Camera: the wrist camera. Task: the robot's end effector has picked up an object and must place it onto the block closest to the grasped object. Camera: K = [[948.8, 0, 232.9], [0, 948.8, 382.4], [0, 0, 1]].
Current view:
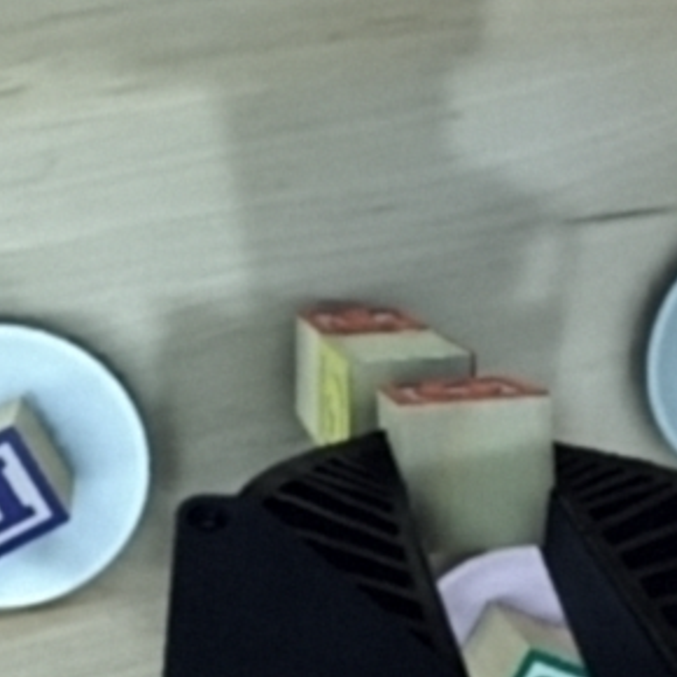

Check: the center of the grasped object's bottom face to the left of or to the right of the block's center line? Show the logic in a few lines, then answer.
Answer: Leading end at [445, 447], block at [411, 419]
Gap along the axis ≈ 7.3 mm
Pushed straight on, it lands at [434, 437]
Its miss has a component of 24.0 px to the right
Scale that way ≈ 4.23 px/mm
Offset = 24.0 / 4.23 = 5.7 mm
So: Right
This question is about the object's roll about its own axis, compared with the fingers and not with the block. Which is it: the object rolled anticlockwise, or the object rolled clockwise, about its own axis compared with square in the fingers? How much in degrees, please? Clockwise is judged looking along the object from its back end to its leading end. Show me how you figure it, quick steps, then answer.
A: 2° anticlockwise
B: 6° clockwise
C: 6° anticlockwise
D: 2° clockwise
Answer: Across its leading end, its midline runs from [442, 380] to [449, 513]
Square in the fingers, that would run from [449, 380] to [442, 513]
So it's rolled about 6° anticlockwise
So: C
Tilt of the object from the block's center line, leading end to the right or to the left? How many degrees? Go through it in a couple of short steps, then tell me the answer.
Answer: Leading end at [445, 447]
20 mm back along its center line: [467, 465]
If it were straight, that would be at [479, 477]
The difference has a component of 12.4 px to the left
At about 4.77 px/mm, that's 12.4 / 4.77 = 2.6 mm
Its back end leans asin(2.6 / 20) = 7° that way, so its leading end points to the right
So: Right, 7°
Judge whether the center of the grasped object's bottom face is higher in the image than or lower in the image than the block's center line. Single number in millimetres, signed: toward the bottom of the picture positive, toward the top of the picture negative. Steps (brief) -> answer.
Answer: Leading end at [445, 447], block at [411, 419]
Gap along the axis ≈ 7.3 mm
Pushed straight on, it lands at [434, 437]
Its miss has a component of 19.0 px toward the bottom of the picture
Scale that way ≈ 4.2 px/mm
Offset = 19.0 / 4.2 = 4.5 mm
So: 4.5
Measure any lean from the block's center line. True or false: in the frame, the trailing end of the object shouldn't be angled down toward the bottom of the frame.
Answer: False
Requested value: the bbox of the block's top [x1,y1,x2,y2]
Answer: [347, 354, 475, 483]
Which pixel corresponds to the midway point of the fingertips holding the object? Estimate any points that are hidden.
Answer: [461, 435]
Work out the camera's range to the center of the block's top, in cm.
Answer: 22.0 cm
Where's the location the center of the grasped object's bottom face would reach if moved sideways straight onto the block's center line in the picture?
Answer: [422, 428]
